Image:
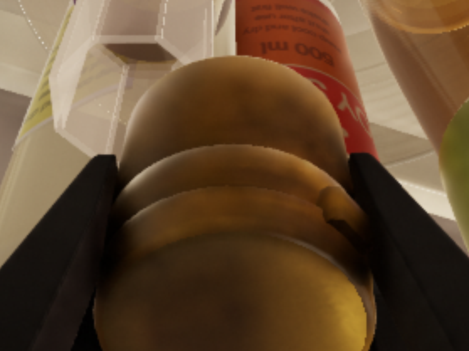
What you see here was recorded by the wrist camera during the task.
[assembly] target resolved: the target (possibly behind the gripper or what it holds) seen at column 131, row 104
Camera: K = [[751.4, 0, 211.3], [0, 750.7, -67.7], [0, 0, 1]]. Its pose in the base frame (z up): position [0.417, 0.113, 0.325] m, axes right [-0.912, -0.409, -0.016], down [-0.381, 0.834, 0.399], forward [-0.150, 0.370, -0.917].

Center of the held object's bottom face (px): (233,144)
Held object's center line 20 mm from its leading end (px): (234,243)
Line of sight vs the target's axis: 37°
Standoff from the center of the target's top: 7.9 mm
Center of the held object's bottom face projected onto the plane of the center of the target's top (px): (233,113)
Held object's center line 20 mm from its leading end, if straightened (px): (235,243)

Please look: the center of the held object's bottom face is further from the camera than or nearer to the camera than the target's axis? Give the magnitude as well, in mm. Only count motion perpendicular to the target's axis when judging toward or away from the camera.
Further, 0.1 mm

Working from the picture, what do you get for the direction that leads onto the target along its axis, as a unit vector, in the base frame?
[0.00, 0.00, -1.00]

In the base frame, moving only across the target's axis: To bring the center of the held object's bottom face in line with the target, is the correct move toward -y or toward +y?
+y

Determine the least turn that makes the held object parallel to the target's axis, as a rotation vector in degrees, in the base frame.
[1, 0, 0]

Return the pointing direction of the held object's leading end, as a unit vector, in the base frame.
[-0.01, -0.01, -1.00]
